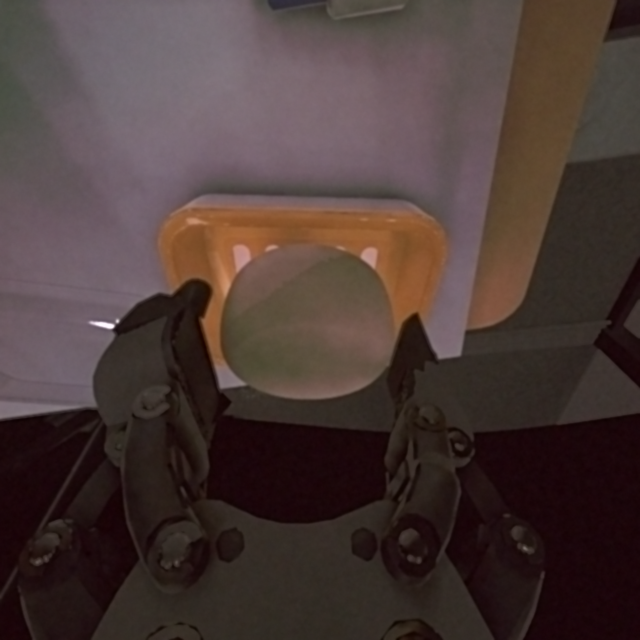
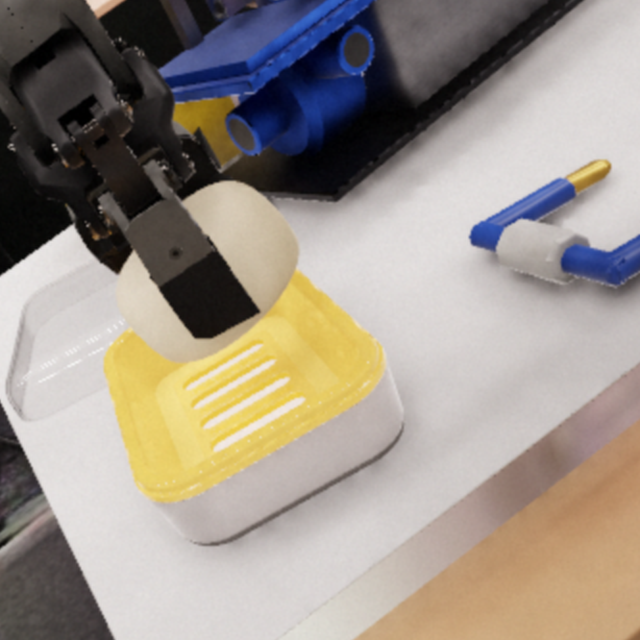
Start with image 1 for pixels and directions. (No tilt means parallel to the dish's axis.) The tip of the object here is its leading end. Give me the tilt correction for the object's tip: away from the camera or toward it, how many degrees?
Away from the camera, 13°

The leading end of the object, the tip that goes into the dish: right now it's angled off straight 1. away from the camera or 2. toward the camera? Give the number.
2

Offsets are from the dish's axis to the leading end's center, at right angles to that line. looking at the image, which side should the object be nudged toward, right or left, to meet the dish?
left

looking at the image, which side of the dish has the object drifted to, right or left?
right

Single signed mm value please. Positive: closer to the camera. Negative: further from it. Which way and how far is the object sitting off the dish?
15

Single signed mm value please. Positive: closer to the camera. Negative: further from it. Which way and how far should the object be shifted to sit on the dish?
-15

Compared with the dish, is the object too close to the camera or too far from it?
Too close
